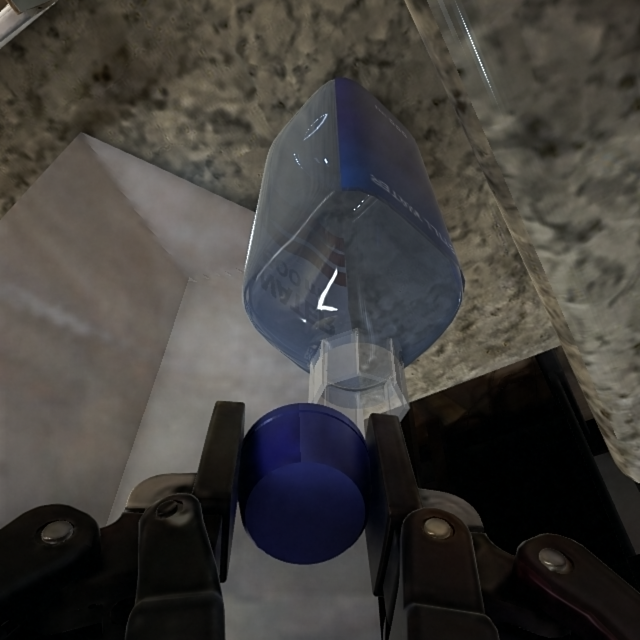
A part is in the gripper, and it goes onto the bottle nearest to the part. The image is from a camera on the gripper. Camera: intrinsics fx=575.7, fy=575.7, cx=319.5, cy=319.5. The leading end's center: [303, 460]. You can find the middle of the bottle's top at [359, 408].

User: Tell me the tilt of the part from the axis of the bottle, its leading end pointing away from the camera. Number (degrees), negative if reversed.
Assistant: 21
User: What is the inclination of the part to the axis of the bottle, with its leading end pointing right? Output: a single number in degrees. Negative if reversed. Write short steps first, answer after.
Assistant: Leading end at [303, 460]
20 mm back along its center line: [305, 510]
If it were straight, that would be at [300, 534]
The difference has a component of 5.7 px right
At about 4.68 px/mm, that's 5.7 / 4.68 = 1.2 mm
Its tail end leans asin(1.2 / 20) = 3° that way, so its leading end points left
So: -3
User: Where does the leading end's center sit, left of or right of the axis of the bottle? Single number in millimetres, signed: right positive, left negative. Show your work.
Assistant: Leading end at [303, 460], bottle at [359, 408]
Gap along the axis ≈ 14.5 mm
Pushed straight on, it lands at [306, 415]
Its miss has a component of 52.9 px left
Scale that way ≈ 3.82 px/mm
Offset = 52.9 / 3.82 = 13.8 mm
So: -13.8
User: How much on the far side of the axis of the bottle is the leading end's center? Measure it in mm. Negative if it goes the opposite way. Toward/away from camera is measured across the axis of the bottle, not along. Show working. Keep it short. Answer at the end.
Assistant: Leading end at [303, 460], bottle at [359, 408]
Gap along the axis ≈ 14.5 mm
Pushed straight on, it lands at [306, 415]
Its miss has a component of 7.5 px farther from the camera
Scale that way ≈ 2.63 px/mm
Offset = 7.5 / 2.63 = 2.9 mm
So: 2.9
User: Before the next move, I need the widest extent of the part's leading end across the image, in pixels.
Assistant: 130 px
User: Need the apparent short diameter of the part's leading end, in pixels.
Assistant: 114 px
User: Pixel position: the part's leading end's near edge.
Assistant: [301, 400]
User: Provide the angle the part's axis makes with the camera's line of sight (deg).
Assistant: 31°
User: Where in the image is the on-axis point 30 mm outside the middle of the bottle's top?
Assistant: [363, 509]
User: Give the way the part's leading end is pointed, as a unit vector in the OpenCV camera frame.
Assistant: [-0.04, -0.30, 0.95]
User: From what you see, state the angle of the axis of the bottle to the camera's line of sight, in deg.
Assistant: 47°
